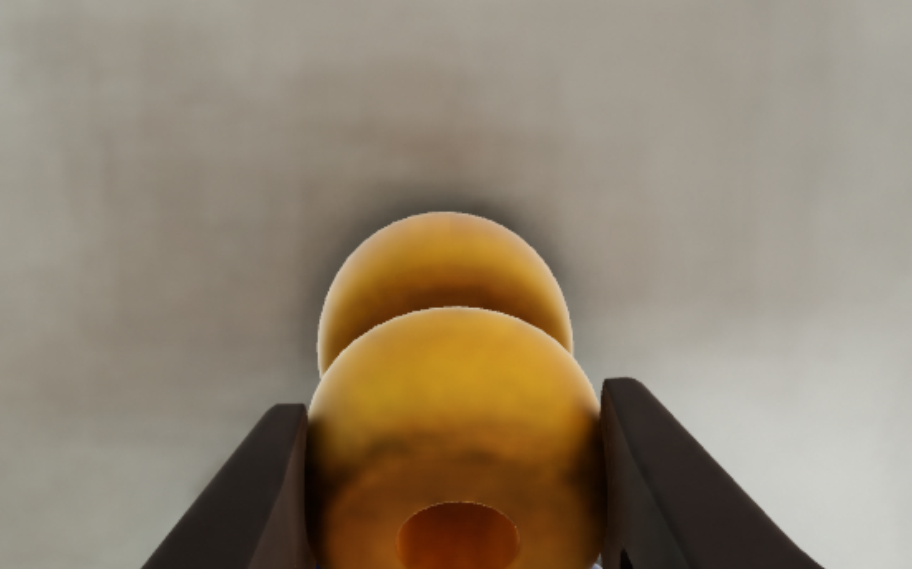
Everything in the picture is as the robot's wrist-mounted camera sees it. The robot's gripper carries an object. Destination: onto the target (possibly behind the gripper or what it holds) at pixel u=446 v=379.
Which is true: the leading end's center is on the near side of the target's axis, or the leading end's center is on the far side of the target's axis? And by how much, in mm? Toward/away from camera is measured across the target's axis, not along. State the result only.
near side, 2.8 mm
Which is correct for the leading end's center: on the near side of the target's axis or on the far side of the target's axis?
near side
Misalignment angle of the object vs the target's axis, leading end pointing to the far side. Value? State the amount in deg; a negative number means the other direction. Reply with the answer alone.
-14
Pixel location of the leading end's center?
(453, 402)
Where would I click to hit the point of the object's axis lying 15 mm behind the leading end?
(456, 516)
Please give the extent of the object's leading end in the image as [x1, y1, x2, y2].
[321, 297, 584, 494]
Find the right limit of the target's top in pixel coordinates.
(564, 375)
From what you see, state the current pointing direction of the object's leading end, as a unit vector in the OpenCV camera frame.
[-0.01, -0.59, 0.81]
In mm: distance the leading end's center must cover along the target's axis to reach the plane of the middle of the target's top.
10.5 mm
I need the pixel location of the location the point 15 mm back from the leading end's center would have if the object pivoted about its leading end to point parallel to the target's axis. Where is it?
(456, 482)
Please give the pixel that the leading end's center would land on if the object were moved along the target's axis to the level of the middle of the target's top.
(451, 355)
